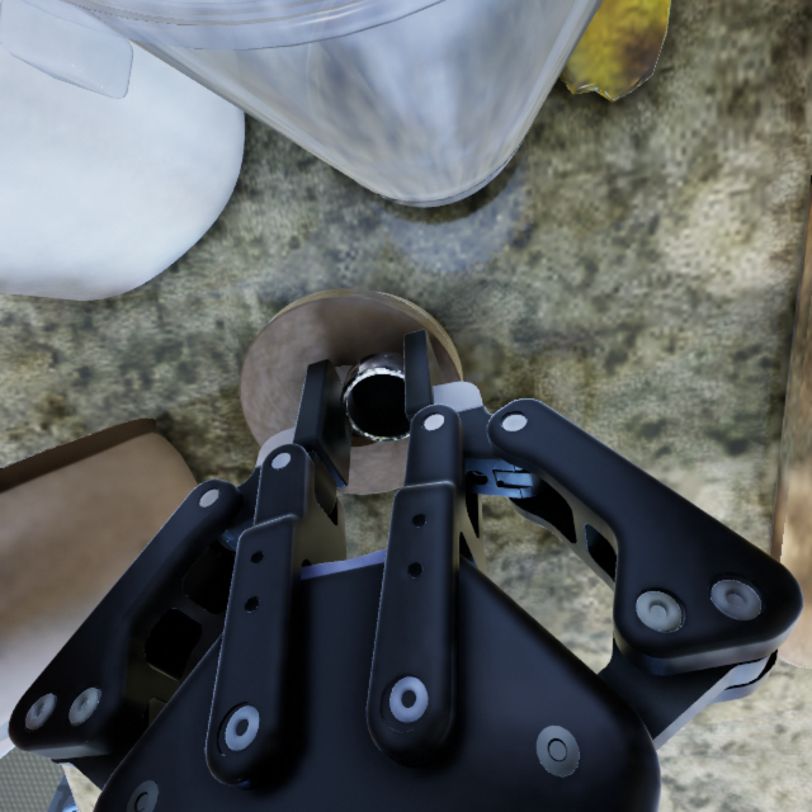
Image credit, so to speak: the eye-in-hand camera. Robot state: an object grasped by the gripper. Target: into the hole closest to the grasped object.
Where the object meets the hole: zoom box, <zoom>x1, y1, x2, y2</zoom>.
<zoom>250, 220, 520, 490</zoom>
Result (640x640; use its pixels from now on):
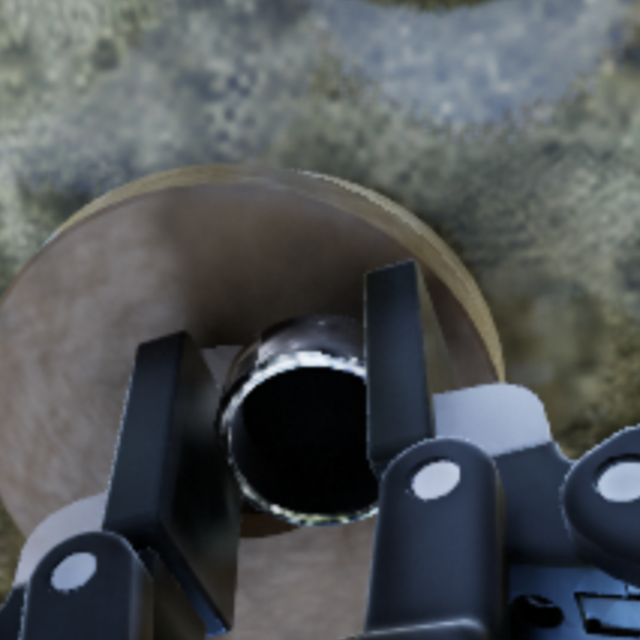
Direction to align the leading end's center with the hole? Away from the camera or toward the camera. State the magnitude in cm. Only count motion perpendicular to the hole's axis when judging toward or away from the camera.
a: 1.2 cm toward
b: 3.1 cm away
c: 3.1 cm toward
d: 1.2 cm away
d
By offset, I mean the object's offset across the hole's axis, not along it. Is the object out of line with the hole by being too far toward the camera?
Yes
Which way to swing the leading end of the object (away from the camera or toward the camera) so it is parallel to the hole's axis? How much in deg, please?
away, 2 deg
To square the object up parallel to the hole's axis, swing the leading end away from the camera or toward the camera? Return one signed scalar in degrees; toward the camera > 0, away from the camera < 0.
-2
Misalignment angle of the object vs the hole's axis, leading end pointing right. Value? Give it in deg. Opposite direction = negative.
-3
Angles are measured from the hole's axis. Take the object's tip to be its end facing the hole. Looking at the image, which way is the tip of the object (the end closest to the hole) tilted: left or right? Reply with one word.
left
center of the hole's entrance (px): [239, 447]
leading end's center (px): [321, 402]
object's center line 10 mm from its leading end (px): [317, 439]
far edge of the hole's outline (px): [219, 534]
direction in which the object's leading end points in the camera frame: [0.01, -0.54, 0.84]
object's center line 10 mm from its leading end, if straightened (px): [315, 436]
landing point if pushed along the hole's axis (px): [323, 393]
